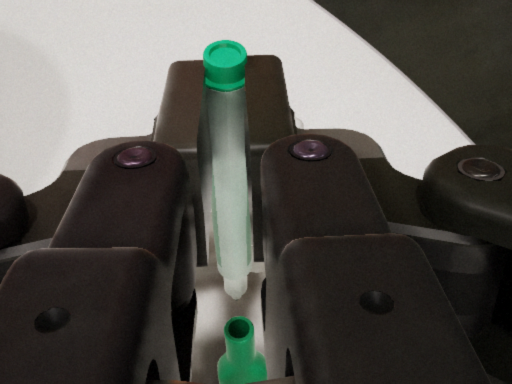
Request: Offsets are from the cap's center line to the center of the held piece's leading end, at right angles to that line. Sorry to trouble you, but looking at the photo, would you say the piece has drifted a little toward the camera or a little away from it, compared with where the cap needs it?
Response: away
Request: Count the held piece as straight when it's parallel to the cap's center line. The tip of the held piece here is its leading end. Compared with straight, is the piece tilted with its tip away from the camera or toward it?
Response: It's tilted with its tip away from the camera.
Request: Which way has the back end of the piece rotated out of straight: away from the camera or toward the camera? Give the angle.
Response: Toward the camera, 6°
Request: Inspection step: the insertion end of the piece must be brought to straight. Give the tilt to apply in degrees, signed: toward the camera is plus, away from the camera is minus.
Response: 6°
